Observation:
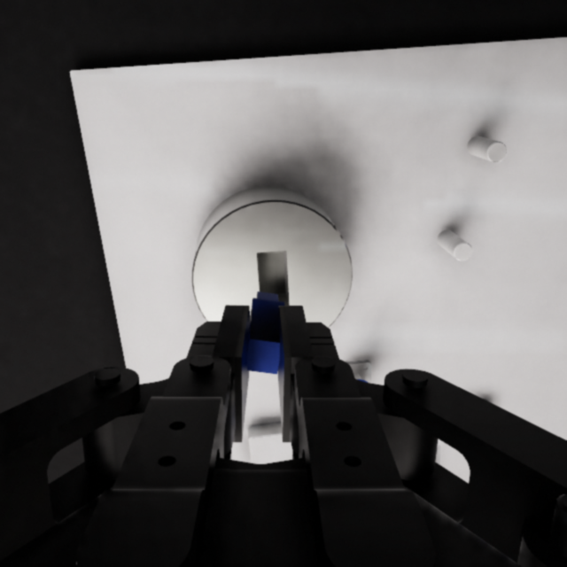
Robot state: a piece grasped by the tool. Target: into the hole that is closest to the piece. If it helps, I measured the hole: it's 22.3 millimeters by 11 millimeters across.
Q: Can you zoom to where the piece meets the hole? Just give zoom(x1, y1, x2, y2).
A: zoom(150, 200, 350, 400)
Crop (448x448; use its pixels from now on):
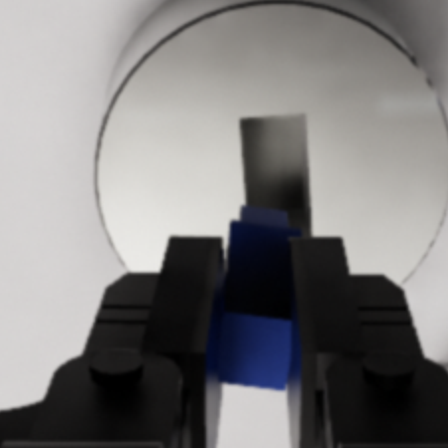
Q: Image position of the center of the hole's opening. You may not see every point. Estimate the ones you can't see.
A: [276, 179]
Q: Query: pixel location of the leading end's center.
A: [254, 267]
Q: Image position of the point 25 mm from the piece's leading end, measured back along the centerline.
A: [254, 348]
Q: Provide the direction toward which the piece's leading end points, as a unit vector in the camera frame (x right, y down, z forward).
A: [-0.04, -0.33, 0.94]
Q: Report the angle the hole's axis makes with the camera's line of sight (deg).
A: 21 deg
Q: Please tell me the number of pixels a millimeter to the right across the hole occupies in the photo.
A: 6.0
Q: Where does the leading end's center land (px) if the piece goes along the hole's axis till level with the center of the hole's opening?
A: [241, 180]
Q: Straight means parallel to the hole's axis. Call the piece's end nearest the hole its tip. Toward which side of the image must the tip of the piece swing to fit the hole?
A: Left
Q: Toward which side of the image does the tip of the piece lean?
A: Right
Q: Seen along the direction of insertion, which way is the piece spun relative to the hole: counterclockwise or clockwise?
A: It's spun clockwise.
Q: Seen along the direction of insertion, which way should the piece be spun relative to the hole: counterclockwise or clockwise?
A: It should be spun counterclockwise.
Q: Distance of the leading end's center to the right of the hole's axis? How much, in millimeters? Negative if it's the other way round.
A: -6
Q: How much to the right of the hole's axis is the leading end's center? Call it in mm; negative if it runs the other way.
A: -6
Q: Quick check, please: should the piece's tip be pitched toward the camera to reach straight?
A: Yes
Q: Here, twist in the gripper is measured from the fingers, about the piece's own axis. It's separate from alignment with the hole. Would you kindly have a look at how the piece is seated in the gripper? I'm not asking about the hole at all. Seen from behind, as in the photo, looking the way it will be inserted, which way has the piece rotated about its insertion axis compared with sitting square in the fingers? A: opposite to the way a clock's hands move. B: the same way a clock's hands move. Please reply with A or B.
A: B
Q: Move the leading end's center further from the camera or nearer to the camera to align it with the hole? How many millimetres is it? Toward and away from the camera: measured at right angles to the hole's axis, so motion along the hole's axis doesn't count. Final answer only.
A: further, 1 mm
